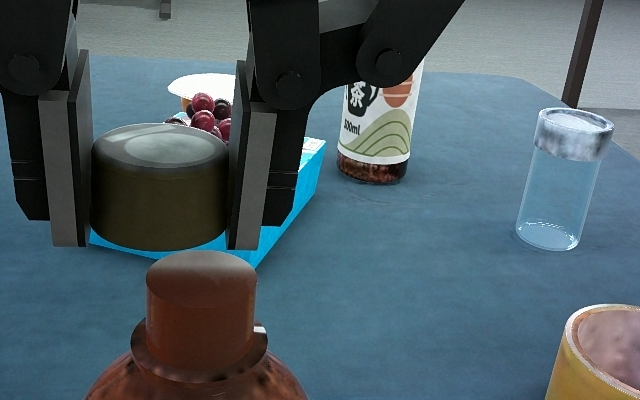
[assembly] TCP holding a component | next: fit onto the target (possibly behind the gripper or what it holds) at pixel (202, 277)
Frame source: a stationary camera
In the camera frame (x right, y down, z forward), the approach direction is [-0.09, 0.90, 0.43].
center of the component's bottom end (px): [160, 218]
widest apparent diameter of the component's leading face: 139 px
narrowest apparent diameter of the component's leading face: 63 px
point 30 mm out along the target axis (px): [205, 154]
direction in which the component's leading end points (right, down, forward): [-0.11, 0.90, 0.42]
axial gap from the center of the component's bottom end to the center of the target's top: 11.1 mm
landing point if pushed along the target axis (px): [160, 261]

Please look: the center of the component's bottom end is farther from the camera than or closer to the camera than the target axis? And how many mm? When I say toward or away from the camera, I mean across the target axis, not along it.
farther, 7.1 mm

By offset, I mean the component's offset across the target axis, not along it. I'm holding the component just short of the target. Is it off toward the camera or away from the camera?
It's off away from the camera.

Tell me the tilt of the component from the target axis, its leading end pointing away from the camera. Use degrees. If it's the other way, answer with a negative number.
0
